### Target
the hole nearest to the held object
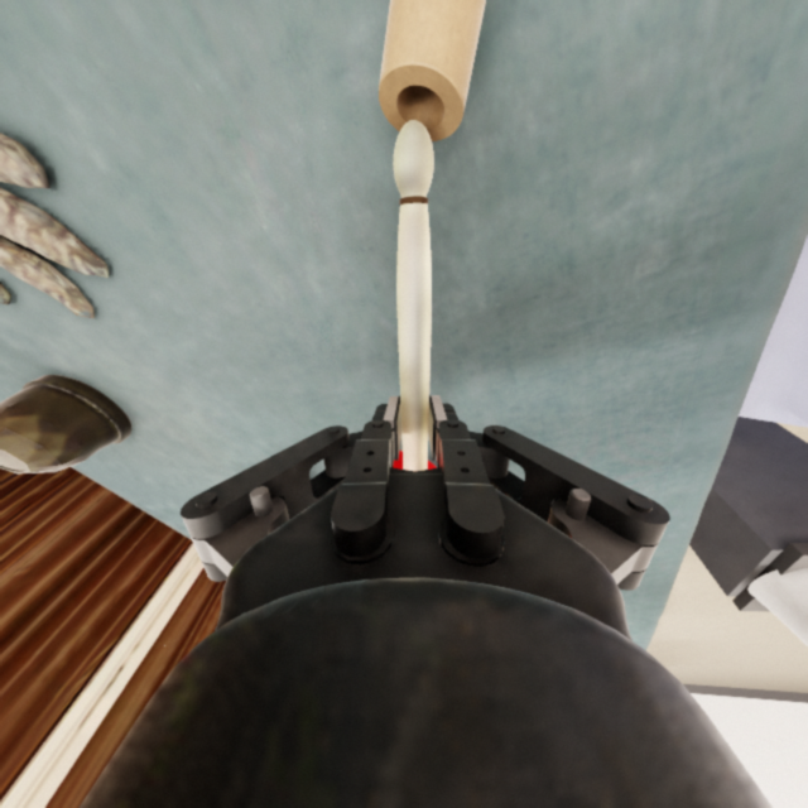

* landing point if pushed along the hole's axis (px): (414, 115)

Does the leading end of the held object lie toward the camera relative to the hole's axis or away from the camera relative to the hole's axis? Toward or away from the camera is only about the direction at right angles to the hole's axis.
away

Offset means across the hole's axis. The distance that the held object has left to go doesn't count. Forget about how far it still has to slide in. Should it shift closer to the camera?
Yes
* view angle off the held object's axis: 73°
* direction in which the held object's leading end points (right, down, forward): [-0.03, -0.86, -0.51]
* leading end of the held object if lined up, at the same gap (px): (419, 115)
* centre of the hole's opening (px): (420, 109)

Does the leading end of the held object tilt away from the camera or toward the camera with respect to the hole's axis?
toward
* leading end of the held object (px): (413, 120)
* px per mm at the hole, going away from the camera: 2.5

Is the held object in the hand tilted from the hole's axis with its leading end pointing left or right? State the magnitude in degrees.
left, 13°

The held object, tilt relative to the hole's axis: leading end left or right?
left
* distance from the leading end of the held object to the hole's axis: 4 mm
